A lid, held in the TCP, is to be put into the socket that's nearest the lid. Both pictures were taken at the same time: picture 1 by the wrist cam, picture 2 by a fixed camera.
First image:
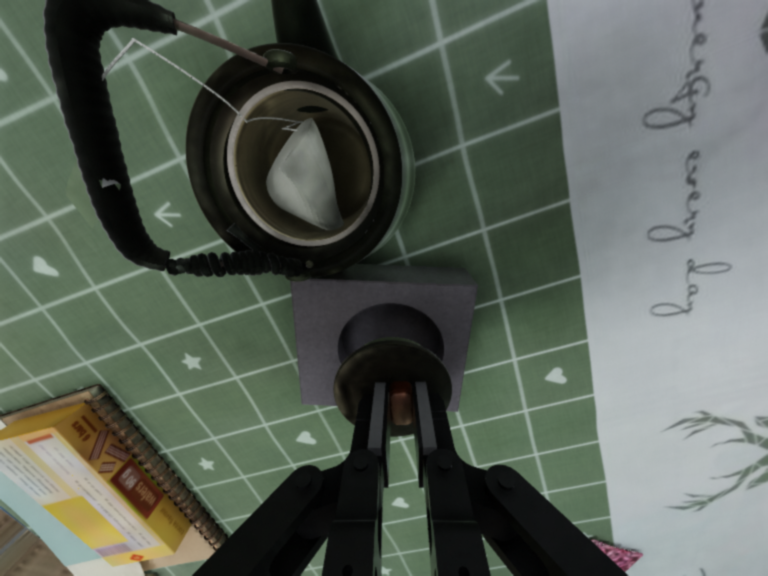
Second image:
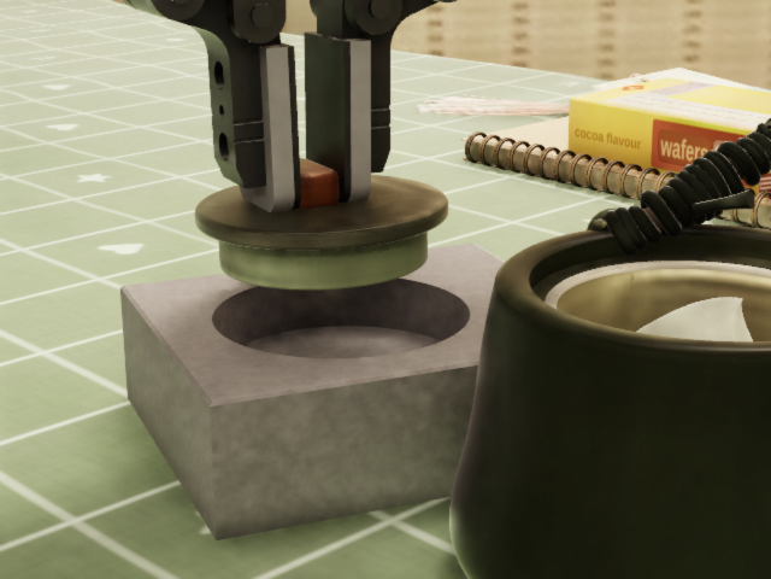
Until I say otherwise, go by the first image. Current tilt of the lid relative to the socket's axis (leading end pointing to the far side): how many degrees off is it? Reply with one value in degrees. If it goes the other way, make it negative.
-1
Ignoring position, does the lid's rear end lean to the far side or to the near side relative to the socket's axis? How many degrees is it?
1° to the far side
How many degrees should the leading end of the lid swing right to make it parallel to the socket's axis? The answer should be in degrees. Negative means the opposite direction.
+1
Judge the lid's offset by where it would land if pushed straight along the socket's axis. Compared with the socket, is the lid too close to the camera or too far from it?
Too far
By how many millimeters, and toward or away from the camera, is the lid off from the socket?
8 mm away from the camera.
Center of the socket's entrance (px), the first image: [390, 351]
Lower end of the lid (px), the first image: [392, 375]
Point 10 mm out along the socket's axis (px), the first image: [390, 362]
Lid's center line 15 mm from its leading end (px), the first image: [392, 395]
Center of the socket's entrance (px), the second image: [341, 313]
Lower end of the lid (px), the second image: [324, 260]
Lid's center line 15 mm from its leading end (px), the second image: [321, 198]
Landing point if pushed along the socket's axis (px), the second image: [325, 304]
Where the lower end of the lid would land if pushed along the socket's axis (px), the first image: [392, 363]
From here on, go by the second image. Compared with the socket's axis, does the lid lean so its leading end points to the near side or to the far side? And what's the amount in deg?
1° to the near side
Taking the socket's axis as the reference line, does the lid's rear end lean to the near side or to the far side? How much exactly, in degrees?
1° to the far side
